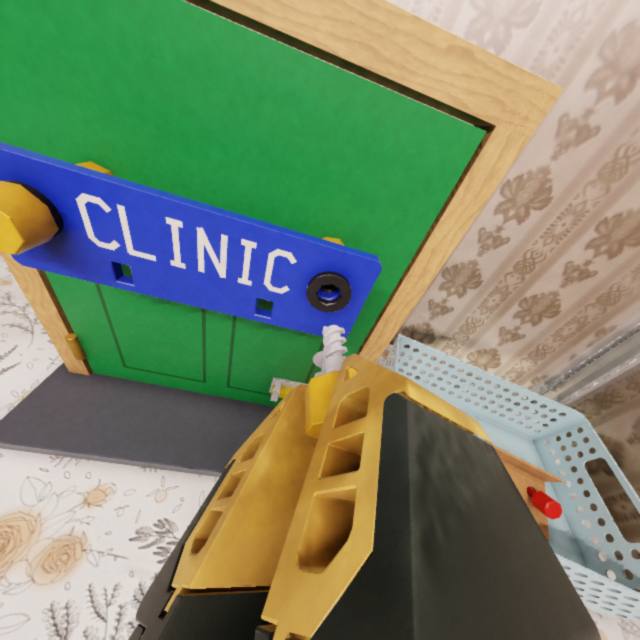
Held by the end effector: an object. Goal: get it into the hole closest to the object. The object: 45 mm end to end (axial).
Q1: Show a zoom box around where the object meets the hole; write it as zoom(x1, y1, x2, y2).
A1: zoom(270, 270, 400, 400)
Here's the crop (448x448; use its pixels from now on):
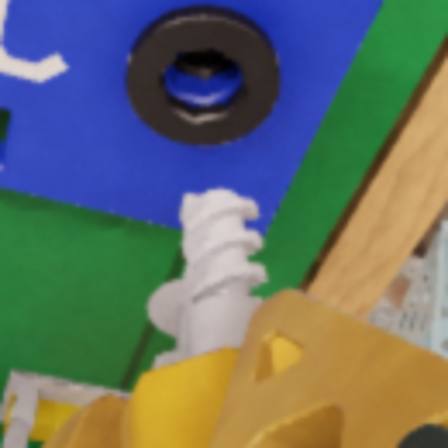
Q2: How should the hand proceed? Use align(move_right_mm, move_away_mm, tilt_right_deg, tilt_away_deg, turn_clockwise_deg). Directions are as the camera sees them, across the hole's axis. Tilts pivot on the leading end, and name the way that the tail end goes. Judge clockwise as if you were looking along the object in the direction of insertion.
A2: align(-2.2, -2.4, -4, -10, 0)
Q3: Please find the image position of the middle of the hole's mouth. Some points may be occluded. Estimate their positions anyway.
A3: (202, 85)
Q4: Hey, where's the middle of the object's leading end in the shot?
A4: (218, 201)
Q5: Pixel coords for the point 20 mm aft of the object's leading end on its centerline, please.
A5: (230, 334)
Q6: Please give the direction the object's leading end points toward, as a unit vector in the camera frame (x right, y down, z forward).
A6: [-0.04, -0.76, 0.65]
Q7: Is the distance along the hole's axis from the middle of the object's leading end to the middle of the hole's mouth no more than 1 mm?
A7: no
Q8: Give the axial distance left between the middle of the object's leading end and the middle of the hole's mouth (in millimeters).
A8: 24 mm
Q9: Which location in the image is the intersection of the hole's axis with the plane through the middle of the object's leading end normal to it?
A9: (201, 187)
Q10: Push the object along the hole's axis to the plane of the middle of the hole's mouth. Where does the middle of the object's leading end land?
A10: (217, 98)
